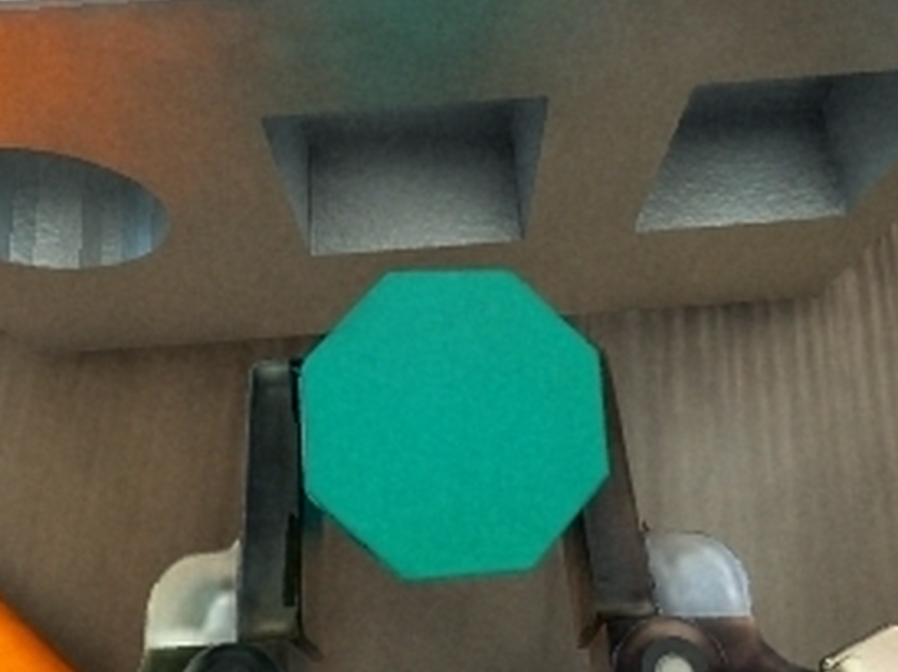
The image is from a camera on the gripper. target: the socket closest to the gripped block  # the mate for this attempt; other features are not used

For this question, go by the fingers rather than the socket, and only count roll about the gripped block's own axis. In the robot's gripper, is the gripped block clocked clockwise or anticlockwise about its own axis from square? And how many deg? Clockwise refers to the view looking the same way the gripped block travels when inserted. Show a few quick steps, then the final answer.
Across its leading end, its midline runs from [360, 304] to [484, 302]
Square in the fingers, that would run from [360, 307] to [485, 299]
So it's rolled about 11° clockwise
=> Clockwise, 11°
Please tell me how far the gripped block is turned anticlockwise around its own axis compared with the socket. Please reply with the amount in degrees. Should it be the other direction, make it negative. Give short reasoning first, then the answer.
Across its leading end, its midline runs from [360, 304] to [484, 302]
Matched to the socket, that would run from [360, 307] to [486, 299]
So it's rolled about 11° clockwise
=> -11
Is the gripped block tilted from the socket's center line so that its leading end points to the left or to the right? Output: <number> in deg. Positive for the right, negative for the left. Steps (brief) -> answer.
Leading end at [423, 303]
30 mm back along its center line: [435, 513]
If it were straight, that would be at [438, 511]
The difference has a component of 3.4 px to the left
At about 7.31 px/mm, that's 3.4 / 7.31 = 0.5 mm
Its rear end leans asin(0.5 / 30) = 1° that way, so its leading end points to the right
=> +1
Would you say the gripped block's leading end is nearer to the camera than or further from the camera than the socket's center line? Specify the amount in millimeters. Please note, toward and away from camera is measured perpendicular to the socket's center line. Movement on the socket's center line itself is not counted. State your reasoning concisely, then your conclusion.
Leading end at [423, 303], socket at [411, 187]
Gap along the axis ≈ 18.7 mm
Pushed straight in, it lands at [414, 188]
Its miss has a component of 1.0 px further from the camera
Scale that way ≈ 3.35 px/mm
Offset = 1.0 / 3.35 = 0.3 mm
=> Further, 0.3 mm
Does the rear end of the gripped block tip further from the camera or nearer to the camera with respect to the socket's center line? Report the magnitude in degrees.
Further, 11°
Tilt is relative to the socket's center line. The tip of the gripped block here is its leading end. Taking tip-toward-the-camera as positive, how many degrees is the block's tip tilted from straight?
11 degrees
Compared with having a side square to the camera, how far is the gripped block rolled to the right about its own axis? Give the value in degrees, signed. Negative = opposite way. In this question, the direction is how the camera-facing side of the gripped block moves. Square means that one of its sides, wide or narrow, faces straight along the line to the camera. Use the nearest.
+10
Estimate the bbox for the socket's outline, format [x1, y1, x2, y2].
[259, 95, 550, 255]
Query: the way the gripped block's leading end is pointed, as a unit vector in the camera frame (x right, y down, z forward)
[-0.06, -0.99, 0.12]
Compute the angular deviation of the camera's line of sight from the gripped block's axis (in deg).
79°
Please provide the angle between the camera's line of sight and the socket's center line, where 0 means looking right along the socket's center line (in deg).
60°
